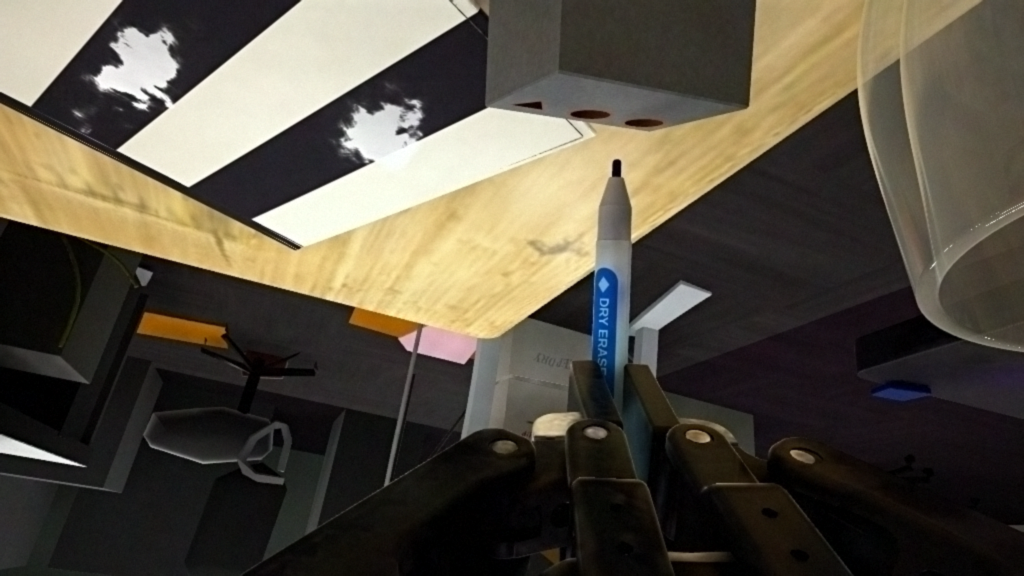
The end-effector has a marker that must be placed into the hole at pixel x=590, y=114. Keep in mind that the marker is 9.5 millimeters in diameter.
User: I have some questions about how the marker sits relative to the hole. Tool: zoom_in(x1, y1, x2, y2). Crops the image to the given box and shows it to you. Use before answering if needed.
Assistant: zoom_in(530, 40, 740, 250)
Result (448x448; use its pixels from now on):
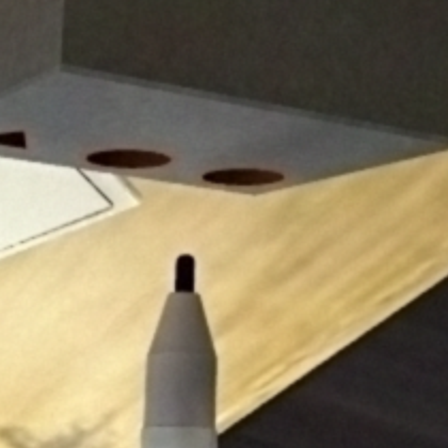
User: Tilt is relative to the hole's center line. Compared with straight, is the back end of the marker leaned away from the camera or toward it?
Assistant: Toward the camera
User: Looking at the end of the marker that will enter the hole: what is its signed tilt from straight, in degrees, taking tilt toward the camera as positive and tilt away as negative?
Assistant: -5°
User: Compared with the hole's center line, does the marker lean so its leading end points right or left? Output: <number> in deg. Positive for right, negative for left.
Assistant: -1
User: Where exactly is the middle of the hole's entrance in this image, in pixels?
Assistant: (128,159)
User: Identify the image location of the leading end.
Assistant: (185,254)
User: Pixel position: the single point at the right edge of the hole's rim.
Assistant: (171,160)
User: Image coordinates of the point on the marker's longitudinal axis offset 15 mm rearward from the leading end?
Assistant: (181,373)
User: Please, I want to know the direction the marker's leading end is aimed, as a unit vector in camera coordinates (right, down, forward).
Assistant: [0.04, -1.00, 0.02]
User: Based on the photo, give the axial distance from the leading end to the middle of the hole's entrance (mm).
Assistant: 11.7
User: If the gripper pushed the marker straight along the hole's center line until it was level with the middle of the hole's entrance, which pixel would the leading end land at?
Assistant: (190,160)
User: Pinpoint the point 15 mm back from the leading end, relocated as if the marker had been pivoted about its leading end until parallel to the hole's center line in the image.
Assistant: (179,374)
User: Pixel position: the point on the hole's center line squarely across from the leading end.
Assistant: (123,253)
